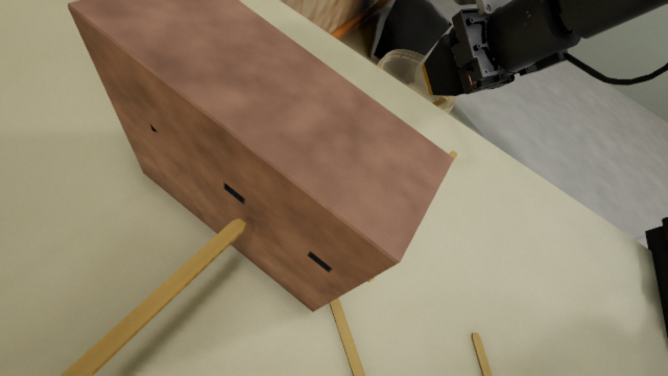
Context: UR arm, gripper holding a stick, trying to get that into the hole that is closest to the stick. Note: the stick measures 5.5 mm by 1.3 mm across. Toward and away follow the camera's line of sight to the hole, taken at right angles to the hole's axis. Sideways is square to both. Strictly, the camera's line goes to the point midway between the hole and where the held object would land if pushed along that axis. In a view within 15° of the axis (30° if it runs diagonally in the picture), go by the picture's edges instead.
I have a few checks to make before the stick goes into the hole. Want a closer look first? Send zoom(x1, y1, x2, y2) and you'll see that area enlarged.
zoom(170, 170, 320, 320)
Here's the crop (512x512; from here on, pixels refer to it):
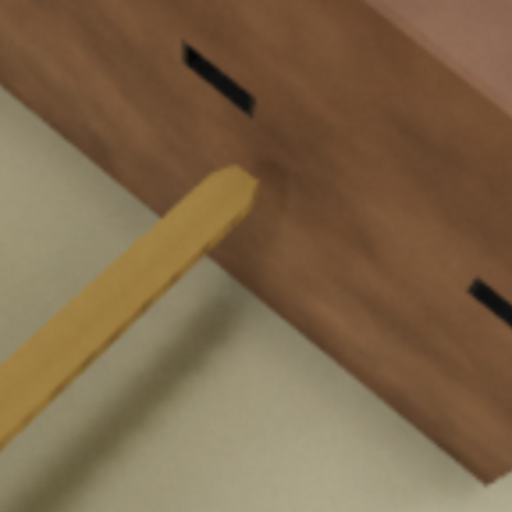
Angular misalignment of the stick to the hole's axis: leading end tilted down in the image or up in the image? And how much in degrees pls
down, 1.0°
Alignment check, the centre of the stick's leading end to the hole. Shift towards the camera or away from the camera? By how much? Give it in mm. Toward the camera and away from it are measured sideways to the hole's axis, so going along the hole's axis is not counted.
away, 1 mm
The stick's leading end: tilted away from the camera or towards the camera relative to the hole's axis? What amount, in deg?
towards, 1.8°
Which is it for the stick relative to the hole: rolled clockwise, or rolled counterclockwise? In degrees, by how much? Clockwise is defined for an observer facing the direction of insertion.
Hard to tell from this view: somewhere between 8.0° counterclockwise and 38.0° counterclockwise. A closer look or another angle would help.
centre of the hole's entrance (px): (218, 80)
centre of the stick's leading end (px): (248, 176)
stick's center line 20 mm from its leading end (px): (83, 329)
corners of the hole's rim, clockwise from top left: (187, 45), (249, 95), (248, 113), (187, 65)
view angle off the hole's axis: 69.4°
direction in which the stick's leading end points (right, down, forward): [0.56, -0.62, 0.55]
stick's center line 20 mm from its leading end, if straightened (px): (87, 331)
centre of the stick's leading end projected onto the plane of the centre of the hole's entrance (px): (283, 142)
